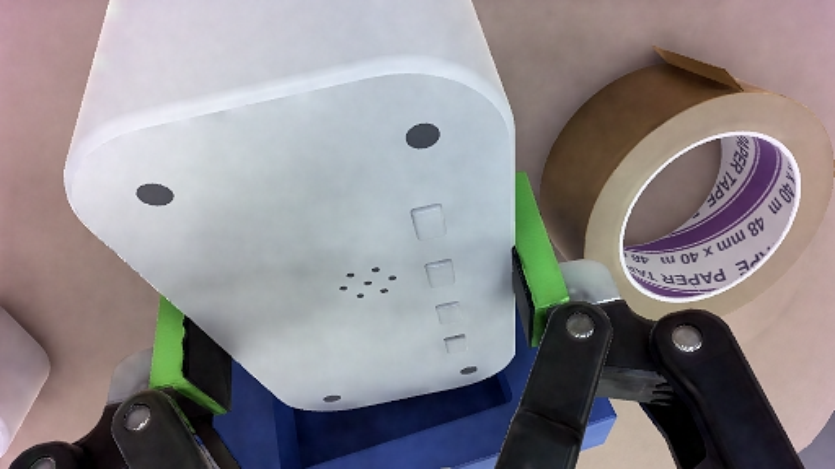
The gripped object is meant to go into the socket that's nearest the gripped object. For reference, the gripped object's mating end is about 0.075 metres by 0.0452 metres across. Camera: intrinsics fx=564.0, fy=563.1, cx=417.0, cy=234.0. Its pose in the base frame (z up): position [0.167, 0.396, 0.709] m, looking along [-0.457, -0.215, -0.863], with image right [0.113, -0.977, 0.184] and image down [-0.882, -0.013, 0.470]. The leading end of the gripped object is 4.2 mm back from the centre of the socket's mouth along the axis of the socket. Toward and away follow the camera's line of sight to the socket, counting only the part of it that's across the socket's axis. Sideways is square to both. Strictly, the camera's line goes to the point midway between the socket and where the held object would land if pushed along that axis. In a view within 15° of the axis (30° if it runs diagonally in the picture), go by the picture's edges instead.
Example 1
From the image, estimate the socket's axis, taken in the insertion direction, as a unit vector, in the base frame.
[-0.86, -0.32, -0.41]
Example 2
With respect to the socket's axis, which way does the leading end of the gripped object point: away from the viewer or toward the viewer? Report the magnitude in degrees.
1° away
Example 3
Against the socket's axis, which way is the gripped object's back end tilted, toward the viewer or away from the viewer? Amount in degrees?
1° toward
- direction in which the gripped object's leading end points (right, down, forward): [0.14, 0.55, 0.82]
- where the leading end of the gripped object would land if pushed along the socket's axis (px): (400, 342)
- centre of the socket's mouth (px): (381, 368)
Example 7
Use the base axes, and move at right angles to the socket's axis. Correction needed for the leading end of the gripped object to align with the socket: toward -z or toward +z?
+z
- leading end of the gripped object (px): (398, 338)
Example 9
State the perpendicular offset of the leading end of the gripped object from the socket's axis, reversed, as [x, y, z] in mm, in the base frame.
[-5.8, 7.2, 6.6]
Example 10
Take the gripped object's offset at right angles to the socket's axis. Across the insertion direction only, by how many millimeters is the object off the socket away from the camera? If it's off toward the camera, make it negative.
+5.8 mm
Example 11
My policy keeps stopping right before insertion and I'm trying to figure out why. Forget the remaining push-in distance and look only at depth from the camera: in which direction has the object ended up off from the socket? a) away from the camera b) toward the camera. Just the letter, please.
a
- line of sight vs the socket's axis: 24°
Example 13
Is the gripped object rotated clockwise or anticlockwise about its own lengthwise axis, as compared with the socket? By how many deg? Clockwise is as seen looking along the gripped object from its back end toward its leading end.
7° clockwise
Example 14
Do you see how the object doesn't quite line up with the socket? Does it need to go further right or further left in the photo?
It needs to go further left.
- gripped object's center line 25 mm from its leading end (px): (385, 307)
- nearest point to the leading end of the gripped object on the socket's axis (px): (379, 363)
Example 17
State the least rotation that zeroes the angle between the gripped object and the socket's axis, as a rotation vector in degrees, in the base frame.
[0, 1, -1]
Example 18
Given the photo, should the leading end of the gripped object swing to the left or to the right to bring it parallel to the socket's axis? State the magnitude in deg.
1° left
